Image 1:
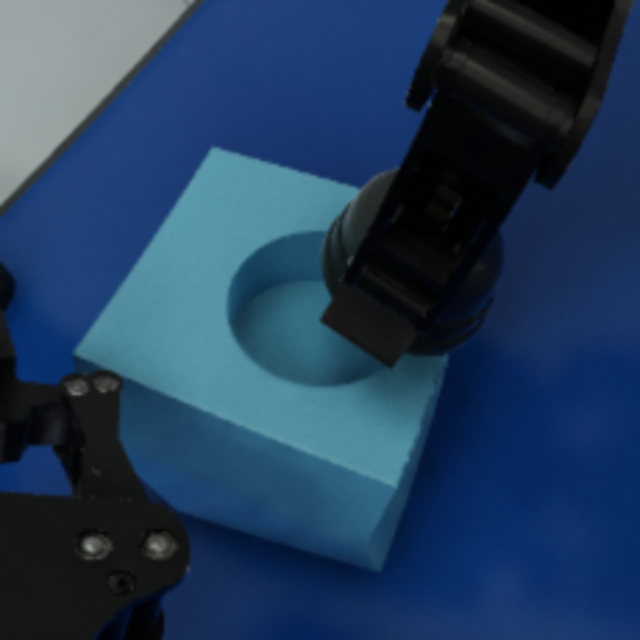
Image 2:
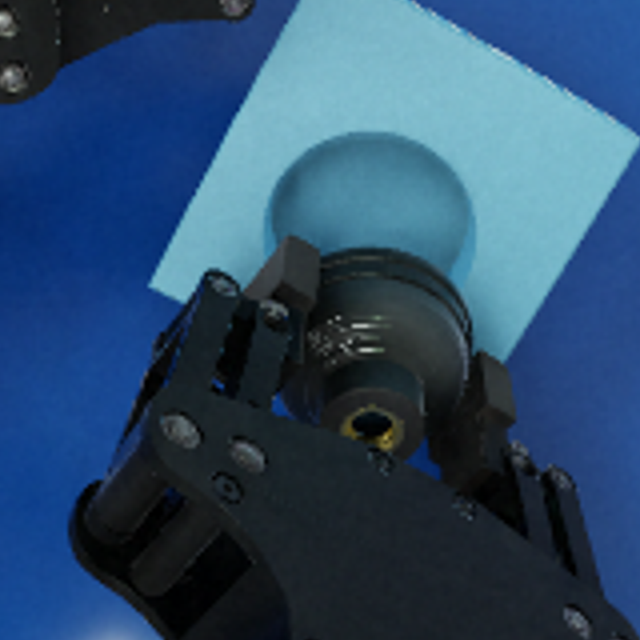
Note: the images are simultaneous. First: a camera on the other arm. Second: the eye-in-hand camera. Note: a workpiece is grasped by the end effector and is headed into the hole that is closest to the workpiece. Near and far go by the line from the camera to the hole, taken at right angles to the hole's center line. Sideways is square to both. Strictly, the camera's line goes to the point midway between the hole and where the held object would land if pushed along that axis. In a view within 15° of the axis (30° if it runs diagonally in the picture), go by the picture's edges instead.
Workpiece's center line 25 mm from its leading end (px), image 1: (450, 198)
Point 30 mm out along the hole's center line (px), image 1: (336, 209)
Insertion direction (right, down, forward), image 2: [-0.06, -0.29, 0.96]
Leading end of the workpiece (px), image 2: (369, 333)
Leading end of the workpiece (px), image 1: (403, 280)
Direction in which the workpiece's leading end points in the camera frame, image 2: [-0.06, -0.52, 0.85]
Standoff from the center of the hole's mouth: 5.1 mm
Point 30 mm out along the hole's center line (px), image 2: (368, 280)
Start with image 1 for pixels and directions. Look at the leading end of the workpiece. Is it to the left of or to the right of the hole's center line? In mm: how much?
Right, 17.4 mm
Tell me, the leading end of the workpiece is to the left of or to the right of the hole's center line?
Right
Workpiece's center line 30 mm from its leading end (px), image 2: (371, 427)
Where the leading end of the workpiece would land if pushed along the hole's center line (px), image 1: (399, 295)
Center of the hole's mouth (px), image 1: (320, 303)
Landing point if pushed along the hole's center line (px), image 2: (369, 324)
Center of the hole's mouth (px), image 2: (369, 237)
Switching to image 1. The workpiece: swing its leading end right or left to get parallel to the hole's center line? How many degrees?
Right, 13.5 degrees
